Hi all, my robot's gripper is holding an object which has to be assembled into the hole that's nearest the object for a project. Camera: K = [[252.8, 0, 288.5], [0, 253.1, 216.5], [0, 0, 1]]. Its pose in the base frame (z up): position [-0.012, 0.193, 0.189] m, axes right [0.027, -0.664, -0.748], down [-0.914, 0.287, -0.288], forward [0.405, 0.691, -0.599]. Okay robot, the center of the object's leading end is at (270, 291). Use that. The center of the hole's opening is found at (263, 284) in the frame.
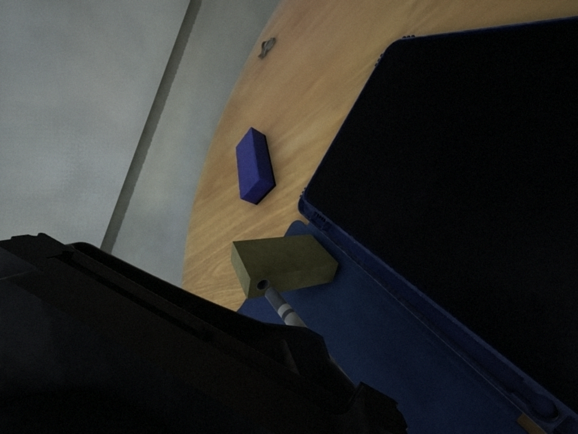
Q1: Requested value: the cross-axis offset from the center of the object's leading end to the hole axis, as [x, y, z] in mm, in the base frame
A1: [-4.0, 4.3, -3.6]
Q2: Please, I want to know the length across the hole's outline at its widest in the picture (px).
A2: 13
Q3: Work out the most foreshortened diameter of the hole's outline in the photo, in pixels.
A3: 9
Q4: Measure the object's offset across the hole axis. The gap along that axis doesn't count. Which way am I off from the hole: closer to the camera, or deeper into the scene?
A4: Closer to the camera.
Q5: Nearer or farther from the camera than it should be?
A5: nearer
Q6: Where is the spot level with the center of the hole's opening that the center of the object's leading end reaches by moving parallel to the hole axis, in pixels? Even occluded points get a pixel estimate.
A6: (262, 278)
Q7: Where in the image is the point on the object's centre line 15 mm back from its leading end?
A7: (281, 306)
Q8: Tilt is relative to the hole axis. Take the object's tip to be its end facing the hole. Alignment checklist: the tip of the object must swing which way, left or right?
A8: right
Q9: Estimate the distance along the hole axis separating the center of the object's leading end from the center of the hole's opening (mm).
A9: 14.7
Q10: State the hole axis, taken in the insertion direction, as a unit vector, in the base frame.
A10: [0.73, 0.68, 0.00]
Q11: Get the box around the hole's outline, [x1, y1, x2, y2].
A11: [256, 279, 268, 289]
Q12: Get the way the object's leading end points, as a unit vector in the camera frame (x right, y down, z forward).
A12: [-0.54, -0.40, 0.74]
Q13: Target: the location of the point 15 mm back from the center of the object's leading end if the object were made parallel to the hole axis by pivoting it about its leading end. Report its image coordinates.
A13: (278, 307)
